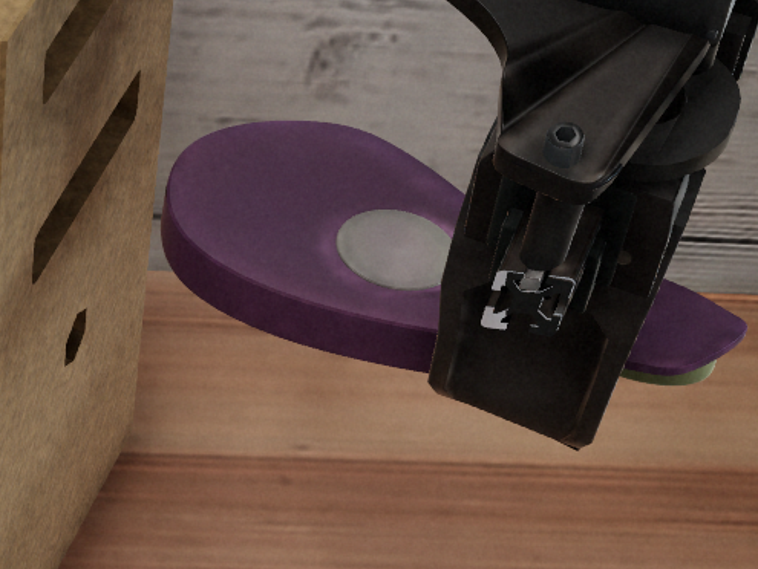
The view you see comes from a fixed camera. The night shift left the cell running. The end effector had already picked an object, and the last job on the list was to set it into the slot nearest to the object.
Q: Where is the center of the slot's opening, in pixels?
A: [87, 174]

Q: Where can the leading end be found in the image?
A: [169, 183]

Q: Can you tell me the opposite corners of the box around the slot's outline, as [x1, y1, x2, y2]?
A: [31, 65, 141, 289]

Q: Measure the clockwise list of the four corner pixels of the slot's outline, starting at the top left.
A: [141, 65], [136, 117], [31, 289], [34, 237]

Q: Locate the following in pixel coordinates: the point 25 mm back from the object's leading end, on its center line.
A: [328, 231]

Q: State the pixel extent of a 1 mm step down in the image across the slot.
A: 6.7

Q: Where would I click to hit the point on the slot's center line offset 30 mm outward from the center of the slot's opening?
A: [275, 231]

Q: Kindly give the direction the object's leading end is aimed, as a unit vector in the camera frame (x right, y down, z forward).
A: [-0.95, -0.30, 0.14]

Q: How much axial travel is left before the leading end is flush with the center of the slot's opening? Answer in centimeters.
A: 1.27 cm

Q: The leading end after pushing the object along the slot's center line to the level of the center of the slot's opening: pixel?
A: [90, 160]

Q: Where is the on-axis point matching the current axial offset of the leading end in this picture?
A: [166, 198]

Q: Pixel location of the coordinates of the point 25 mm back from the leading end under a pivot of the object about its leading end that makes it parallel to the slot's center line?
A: [328, 231]

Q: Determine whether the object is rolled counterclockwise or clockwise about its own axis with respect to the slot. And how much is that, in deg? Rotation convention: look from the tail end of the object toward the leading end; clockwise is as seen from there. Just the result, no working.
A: 2° clockwise

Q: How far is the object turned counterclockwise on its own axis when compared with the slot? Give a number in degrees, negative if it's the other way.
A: -2
